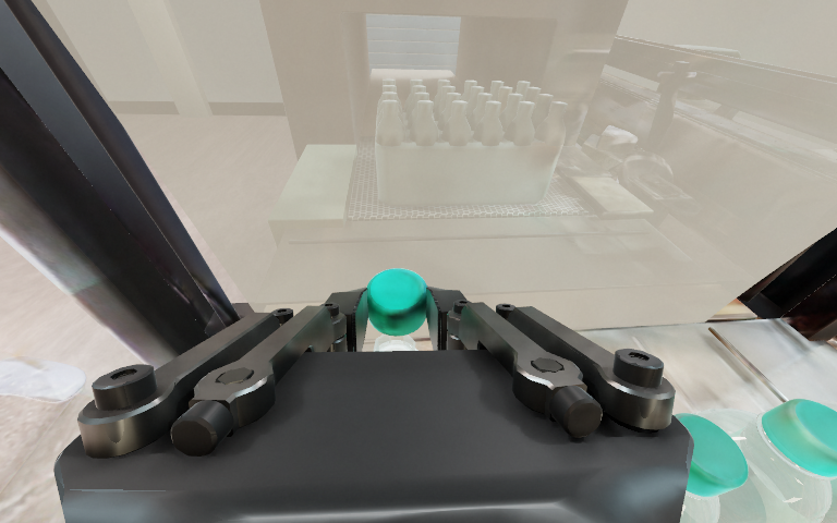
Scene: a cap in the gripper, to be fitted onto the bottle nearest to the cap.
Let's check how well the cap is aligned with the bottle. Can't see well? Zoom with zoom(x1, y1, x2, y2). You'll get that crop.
zoom(340, 260, 470, 390)
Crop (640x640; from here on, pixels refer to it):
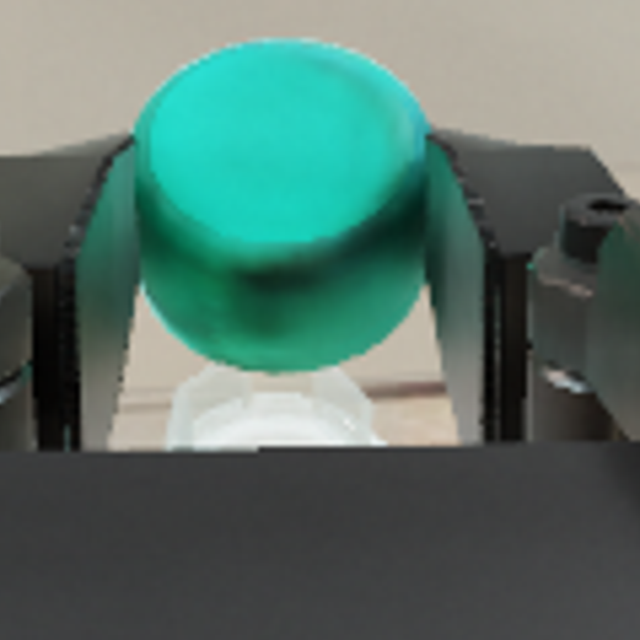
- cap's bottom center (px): (283, 250)
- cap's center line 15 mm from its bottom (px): (282, 155)
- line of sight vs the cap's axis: 38 degrees
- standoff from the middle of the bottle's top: 29 mm
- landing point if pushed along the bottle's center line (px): (287, 410)
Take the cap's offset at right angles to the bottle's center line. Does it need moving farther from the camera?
No.
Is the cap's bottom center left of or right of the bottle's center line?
right
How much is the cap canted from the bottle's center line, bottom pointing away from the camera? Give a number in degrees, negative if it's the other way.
2
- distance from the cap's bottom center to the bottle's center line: 3 mm
